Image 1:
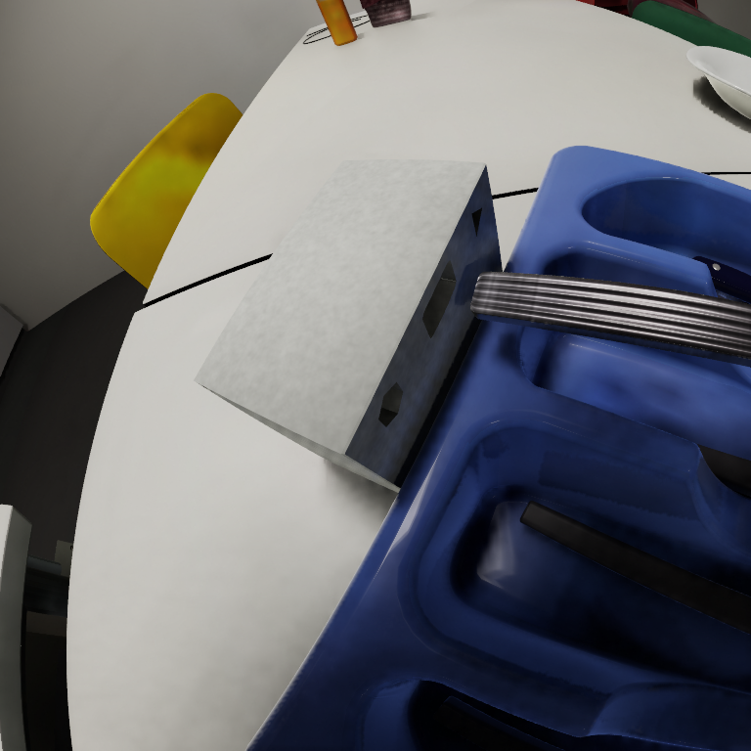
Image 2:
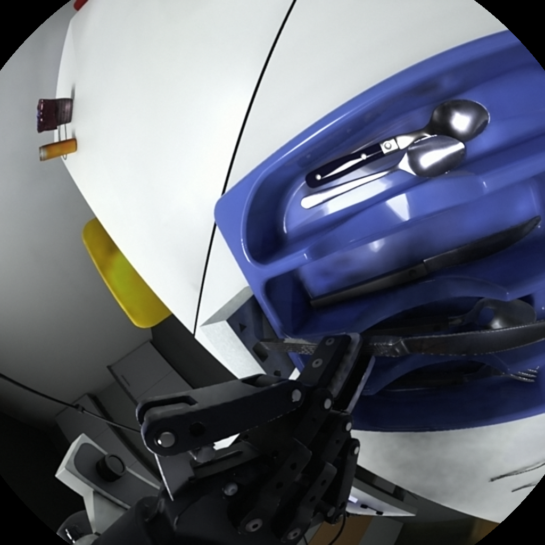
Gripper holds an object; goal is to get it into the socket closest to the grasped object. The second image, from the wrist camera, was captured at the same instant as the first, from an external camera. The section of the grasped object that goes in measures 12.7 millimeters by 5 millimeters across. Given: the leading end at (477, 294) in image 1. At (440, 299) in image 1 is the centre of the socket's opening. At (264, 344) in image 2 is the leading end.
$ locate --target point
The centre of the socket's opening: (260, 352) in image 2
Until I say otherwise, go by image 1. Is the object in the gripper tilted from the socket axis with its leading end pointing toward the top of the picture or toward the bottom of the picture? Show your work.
Leading end at (477, 294)
50 mm back along its center line: (682, 322)
If it were straight, that would be at (673, 346)
The difference has a component of 23.7 px toward the top of the picture
At about 4.55 px/mm, that's 23.7 / 4.55 = 5.2 mm
Its tail end leans asin(5.2 / 50) = 6° that way, so its leading end points toward the bottom of the picture
=> down
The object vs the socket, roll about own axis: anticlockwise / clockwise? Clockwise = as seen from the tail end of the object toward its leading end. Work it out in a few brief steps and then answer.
Across its leading end, its midline runs from (471, 315) to (482, 274)
Matched to the socket, that would run from (469, 313) to (484, 277)
So it's rolled about 10° anticlockwise
=> anticlockwise
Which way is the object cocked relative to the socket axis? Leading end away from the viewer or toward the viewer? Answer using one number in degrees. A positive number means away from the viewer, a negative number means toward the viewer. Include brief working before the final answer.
If it were straight, the object would be seen about 73° from end-on
It's seen about 65° from end-on
Its tail end leans 73 - 65 = 8° toward the viewer, so its leading end points away from the viewer
=> 8
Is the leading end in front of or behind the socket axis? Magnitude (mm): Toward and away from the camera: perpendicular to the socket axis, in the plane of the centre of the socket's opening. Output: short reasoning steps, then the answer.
Image 1: leading end at (477, 294), socket at (440, 299)
Image 2: leading end at (264, 344), socket at (260, 352)
Let g be the gap along the axis, d the offset away from image 1's camera, and s the offset downward in image 1
s ≈ -3.0 mm
In image 1 it looks 8.7 mm out along the axis: 0.93 g + 0.37 d + 0.01 s = 8.7
In image 2 it looks -7.0 mm across the axis (down is positive): -0.96 d + 0.29 s = -7.0
Solving: g = 6.8 mm, d = 6.4 mm
=> 6.4 mm behind
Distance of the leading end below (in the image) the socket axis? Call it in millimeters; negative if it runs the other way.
-3.0
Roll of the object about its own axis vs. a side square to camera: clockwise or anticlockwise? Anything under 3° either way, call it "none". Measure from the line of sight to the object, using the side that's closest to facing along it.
clockwise
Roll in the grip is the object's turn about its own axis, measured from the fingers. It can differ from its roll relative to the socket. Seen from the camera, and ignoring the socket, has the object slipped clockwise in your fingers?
No
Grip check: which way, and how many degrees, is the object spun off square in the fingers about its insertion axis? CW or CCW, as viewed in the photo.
CCW 5°
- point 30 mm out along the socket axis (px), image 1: (563, 328)
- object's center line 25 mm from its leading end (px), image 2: (281, 345)
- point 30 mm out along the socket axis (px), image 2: (284, 350)
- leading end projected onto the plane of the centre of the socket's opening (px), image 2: (259, 344)
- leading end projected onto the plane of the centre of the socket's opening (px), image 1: (452, 289)
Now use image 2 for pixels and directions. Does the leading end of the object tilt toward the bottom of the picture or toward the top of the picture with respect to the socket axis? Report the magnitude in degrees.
6° up
